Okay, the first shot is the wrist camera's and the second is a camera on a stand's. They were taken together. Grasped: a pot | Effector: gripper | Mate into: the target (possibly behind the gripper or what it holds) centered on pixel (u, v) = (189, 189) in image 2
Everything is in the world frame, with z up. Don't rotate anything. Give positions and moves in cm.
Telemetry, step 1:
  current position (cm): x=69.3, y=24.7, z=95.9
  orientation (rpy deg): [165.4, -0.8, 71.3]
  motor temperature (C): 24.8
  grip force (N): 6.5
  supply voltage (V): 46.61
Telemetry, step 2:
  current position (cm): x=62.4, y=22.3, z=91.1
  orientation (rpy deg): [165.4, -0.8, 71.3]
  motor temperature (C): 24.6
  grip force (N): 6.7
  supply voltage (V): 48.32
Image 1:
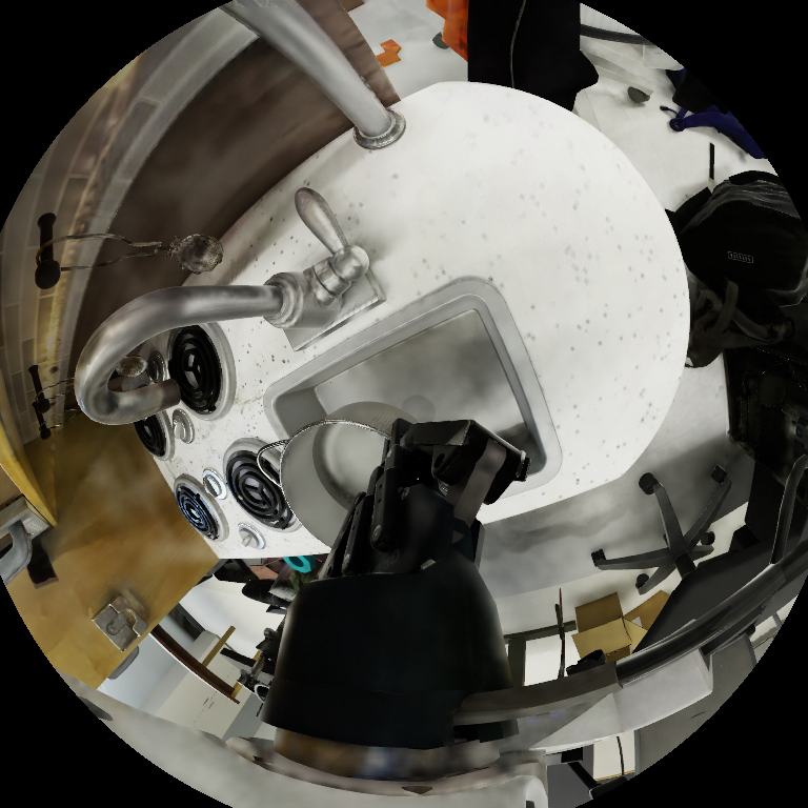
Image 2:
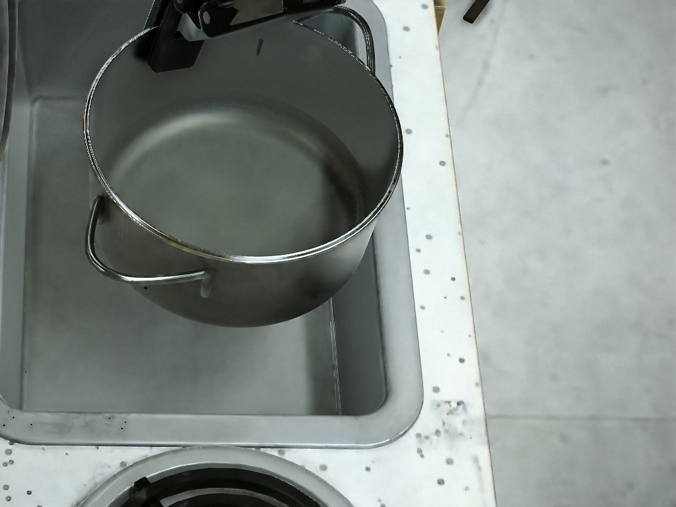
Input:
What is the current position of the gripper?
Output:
x=62.4, y=22.3, z=91.1
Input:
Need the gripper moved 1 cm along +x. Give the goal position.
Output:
x=63.4, y=22.3, z=91.1
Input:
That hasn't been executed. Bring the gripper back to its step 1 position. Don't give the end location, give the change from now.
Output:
x=6.9, y=2.4, z=4.8
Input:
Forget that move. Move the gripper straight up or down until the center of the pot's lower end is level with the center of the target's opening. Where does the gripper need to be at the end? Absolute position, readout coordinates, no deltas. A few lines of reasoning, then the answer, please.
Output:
Now at x=62.4, y=22.3, z=91.1
Move by x=0.0, y=0.0, z=-0.9
x: 62.4 + 0.0 = 62.4
y: 22.3 + 0.0 = 22.3
z: 91.1 - 0.9 = 90.2
=> x=62.4, y=22.3, z=90.2
